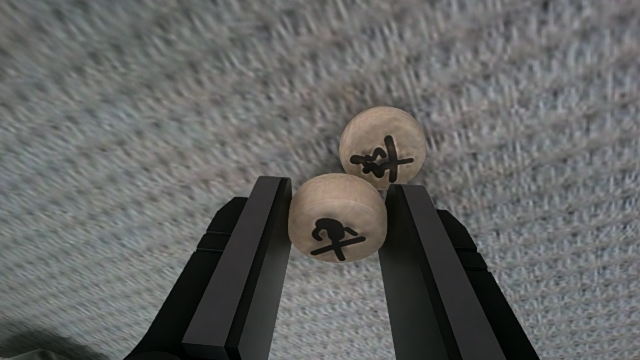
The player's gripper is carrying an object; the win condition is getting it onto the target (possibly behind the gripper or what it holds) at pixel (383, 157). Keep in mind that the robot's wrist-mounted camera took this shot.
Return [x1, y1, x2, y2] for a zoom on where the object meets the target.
[200, 30, 470, 300]
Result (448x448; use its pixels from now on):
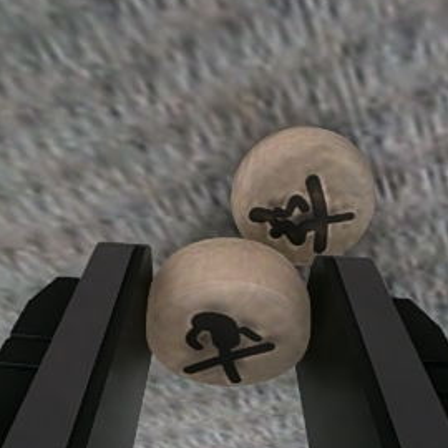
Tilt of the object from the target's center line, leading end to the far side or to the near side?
near side
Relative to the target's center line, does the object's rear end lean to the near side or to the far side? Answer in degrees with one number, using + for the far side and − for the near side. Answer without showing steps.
+9.8
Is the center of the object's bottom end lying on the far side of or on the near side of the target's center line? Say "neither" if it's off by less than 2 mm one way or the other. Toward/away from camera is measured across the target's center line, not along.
far side
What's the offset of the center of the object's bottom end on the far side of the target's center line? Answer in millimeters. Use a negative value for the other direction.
+7
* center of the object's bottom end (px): (227, 290)
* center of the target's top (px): (304, 211)
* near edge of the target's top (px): (299, 143)
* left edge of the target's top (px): (235, 221)
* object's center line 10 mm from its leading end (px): (226, 340)
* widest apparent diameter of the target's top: 143 px
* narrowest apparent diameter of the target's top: 122 px
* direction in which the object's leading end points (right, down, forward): [0.06, -0.65, 0.75]
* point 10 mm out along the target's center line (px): (314, 240)
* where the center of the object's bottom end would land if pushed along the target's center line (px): (228, 254)
